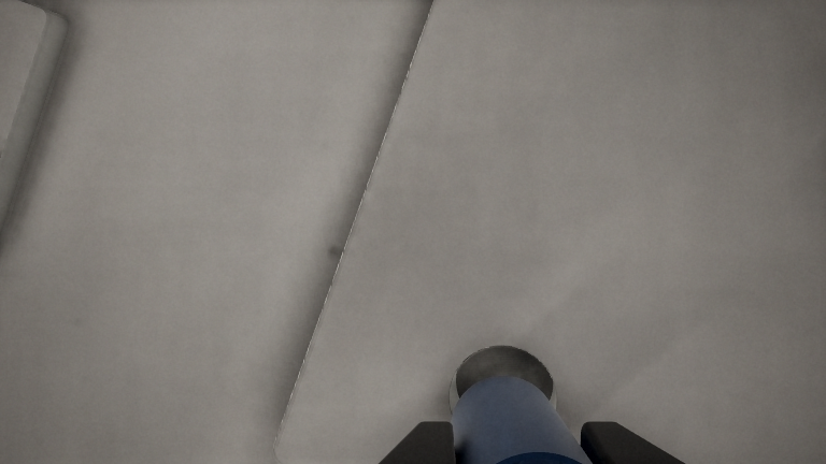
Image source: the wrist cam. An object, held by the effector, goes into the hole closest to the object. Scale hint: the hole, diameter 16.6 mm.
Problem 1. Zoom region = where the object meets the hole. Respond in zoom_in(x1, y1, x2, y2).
zoom_in(430, 264, 630, 464)
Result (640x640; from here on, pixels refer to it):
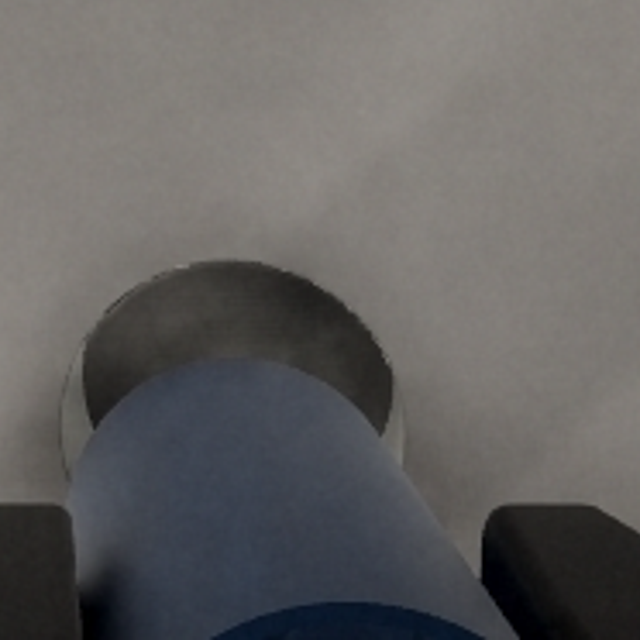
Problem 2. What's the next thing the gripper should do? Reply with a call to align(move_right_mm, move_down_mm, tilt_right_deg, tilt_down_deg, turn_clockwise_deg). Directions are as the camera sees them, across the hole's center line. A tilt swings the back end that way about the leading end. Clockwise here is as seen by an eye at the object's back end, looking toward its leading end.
align(-0.3, -3.4, -5, 3, 0)
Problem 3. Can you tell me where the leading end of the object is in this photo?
(235,525)
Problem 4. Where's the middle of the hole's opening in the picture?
(231,431)
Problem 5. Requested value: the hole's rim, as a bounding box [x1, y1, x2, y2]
[62, 261, 403, 601]
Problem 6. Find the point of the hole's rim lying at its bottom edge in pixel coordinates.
(230,602)
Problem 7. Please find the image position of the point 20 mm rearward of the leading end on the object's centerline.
(268,626)
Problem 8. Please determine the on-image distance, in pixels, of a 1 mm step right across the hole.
20.4
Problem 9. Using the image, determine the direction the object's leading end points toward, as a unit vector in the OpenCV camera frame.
[0.04, 0.03, 1.00]
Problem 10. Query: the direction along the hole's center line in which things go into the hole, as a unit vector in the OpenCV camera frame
[0.13, -0.02, 0.99]
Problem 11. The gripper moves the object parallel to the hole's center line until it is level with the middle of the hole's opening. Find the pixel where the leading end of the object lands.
(237,500)
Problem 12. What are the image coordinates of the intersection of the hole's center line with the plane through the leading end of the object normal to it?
(228,453)
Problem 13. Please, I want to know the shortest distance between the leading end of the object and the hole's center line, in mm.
3 mm
